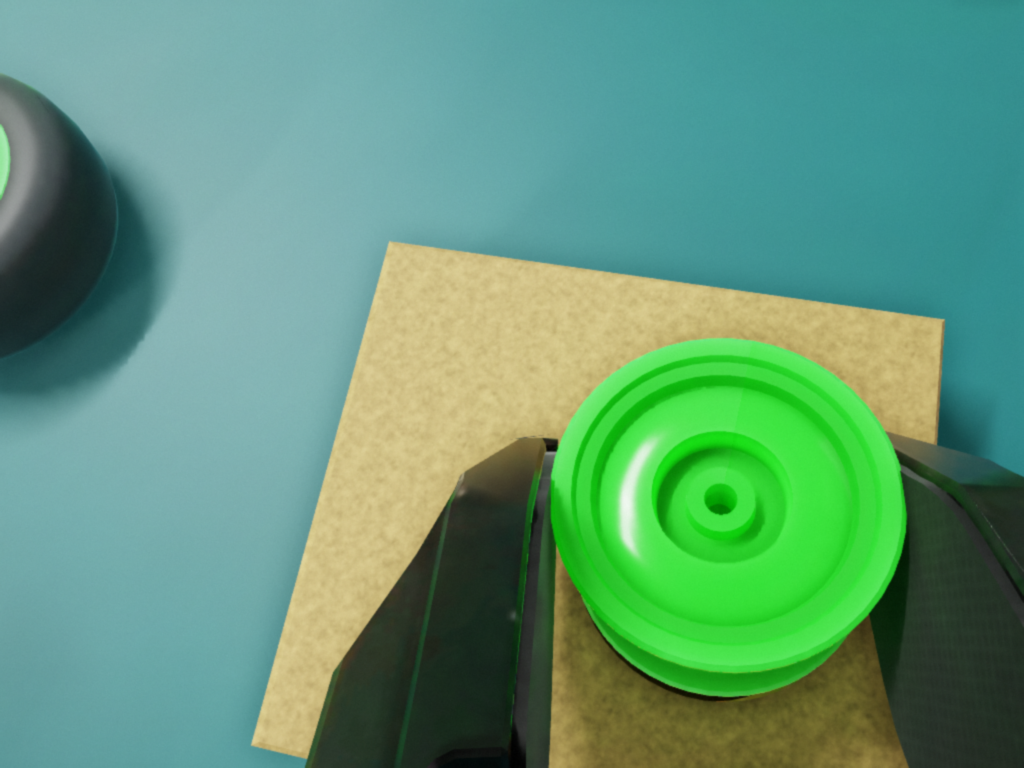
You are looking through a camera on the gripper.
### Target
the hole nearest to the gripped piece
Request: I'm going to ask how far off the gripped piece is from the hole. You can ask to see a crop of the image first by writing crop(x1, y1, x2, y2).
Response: crop(400, 188, 980, 768)
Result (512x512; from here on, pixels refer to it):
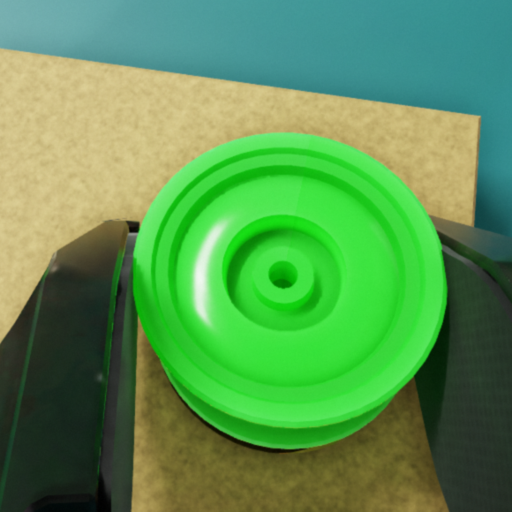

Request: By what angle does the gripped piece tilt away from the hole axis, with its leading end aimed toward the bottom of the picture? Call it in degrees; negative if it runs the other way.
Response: 6

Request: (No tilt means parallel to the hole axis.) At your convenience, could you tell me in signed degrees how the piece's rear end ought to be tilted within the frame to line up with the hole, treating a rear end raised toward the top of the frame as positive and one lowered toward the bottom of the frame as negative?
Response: -6°

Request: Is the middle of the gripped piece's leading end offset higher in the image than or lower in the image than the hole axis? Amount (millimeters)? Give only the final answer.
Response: 0.1 mm higher

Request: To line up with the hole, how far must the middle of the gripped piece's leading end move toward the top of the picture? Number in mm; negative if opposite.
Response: -0.1

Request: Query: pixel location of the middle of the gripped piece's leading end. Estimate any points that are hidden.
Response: (279,315)

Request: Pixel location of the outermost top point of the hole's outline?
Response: (268,207)

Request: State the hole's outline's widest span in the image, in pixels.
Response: 255

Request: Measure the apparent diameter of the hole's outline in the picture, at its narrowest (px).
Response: 240

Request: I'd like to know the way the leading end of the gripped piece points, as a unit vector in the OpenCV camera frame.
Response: [0.18, 0.42, 0.89]

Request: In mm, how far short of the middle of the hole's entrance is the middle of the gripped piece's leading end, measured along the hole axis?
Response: Unclear when looking along the axis: probably 3 to 15 mm. A look from the side would help.

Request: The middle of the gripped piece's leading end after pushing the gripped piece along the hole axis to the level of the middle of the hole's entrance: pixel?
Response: (273,323)
